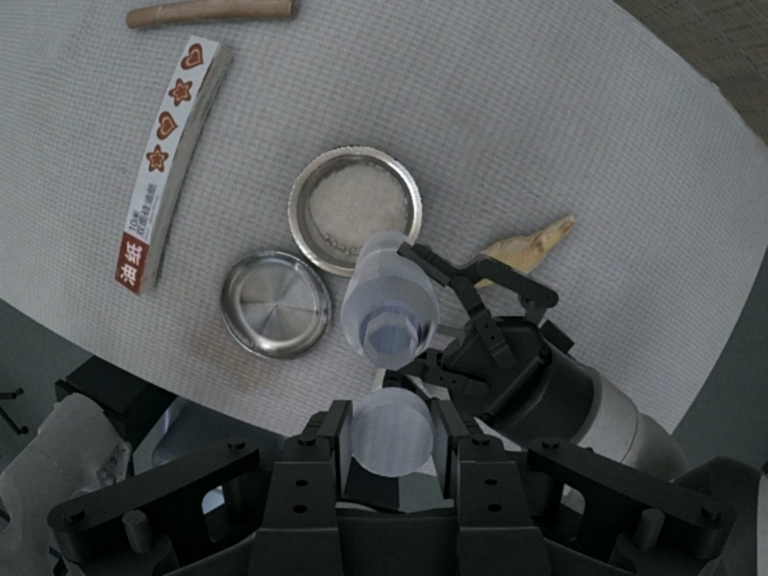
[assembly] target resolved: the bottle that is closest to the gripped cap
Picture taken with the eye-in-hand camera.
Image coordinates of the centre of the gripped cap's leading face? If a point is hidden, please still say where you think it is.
x=392, y=424
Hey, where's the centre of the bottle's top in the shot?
x=390, y=347
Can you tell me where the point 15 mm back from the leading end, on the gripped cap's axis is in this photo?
x=392, y=439
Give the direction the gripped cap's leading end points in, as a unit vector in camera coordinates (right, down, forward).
[0.02, -0.02, 1.00]
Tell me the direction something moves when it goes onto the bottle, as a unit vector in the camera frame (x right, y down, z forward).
[0.00, -0.31, 0.95]
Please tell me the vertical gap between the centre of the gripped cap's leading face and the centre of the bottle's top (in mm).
38.1 mm
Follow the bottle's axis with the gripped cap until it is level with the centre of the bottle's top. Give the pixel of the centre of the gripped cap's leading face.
x=390, y=375
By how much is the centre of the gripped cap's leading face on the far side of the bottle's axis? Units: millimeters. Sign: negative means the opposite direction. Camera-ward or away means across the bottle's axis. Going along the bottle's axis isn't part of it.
15.3
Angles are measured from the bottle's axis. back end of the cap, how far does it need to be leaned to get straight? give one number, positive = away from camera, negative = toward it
+17°
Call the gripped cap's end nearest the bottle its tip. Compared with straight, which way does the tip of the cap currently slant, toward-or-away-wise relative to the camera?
Away from the camera
